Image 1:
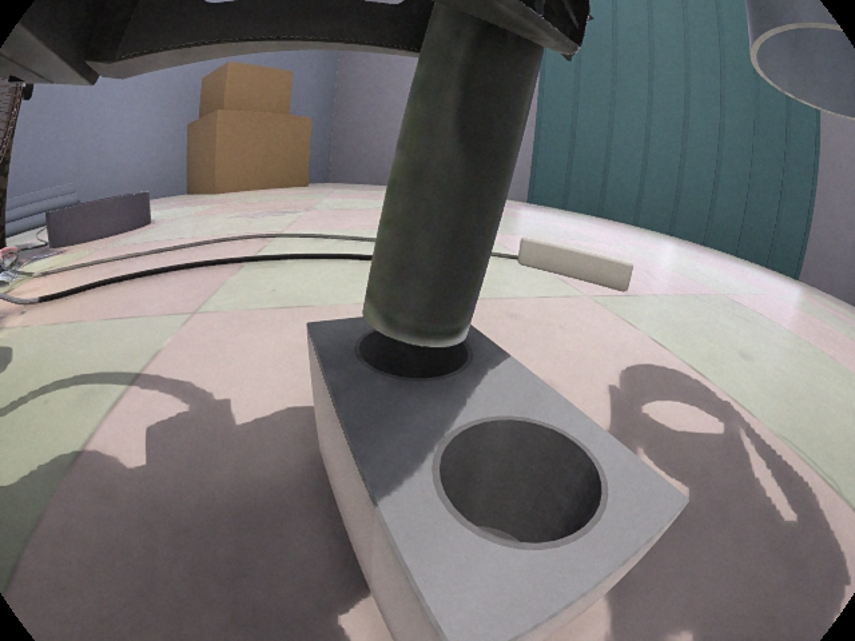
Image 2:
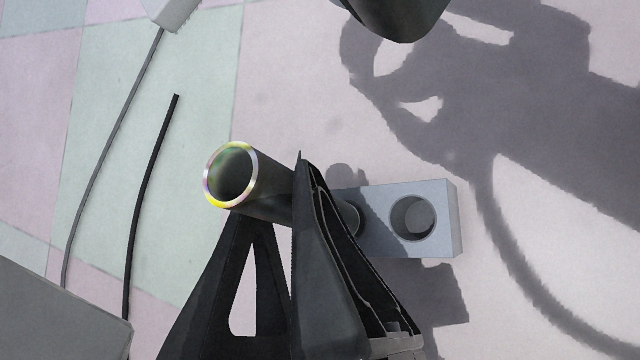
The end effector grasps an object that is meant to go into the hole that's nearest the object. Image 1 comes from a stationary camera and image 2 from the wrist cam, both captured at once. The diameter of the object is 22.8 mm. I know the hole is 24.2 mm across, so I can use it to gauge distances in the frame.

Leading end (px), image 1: (415, 321)
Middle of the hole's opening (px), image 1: (413, 348)
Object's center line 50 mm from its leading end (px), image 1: (473, 85)
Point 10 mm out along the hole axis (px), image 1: (416, 306)
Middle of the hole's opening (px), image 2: (345, 221)
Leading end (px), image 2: (340, 221)
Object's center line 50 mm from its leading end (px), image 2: (300, 204)
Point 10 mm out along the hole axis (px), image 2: (338, 221)
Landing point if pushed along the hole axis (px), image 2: (345, 221)
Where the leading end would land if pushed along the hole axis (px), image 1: (413, 348)

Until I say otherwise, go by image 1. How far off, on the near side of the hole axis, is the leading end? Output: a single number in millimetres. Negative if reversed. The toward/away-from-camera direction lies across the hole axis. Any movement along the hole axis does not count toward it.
0

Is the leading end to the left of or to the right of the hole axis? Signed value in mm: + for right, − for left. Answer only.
0

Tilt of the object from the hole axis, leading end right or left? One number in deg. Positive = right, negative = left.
-8.6

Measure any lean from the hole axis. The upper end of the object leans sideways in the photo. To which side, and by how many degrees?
Right, 8.6°
